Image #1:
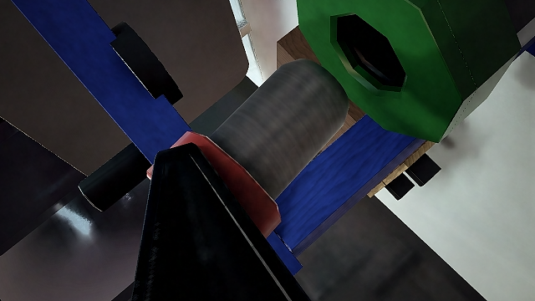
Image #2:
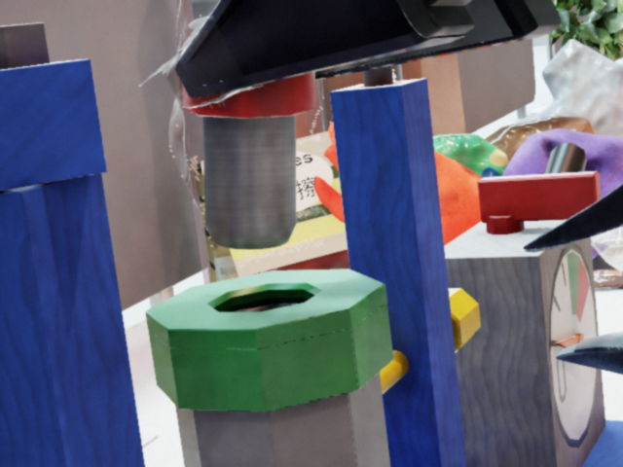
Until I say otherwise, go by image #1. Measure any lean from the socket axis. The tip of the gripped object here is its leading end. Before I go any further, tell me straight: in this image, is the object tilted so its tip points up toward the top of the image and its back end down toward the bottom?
Yes
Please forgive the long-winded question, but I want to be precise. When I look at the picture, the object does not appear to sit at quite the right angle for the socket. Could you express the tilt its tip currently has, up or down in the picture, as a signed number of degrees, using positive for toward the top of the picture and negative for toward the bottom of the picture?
+6°
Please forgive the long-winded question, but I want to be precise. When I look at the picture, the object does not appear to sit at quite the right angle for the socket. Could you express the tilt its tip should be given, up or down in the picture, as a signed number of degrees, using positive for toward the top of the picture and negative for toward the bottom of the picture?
-6°
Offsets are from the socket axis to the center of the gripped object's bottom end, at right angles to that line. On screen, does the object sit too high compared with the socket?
Yes
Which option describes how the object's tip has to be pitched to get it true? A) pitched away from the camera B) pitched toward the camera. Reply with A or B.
B
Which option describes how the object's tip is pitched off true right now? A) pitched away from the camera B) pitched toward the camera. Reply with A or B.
A
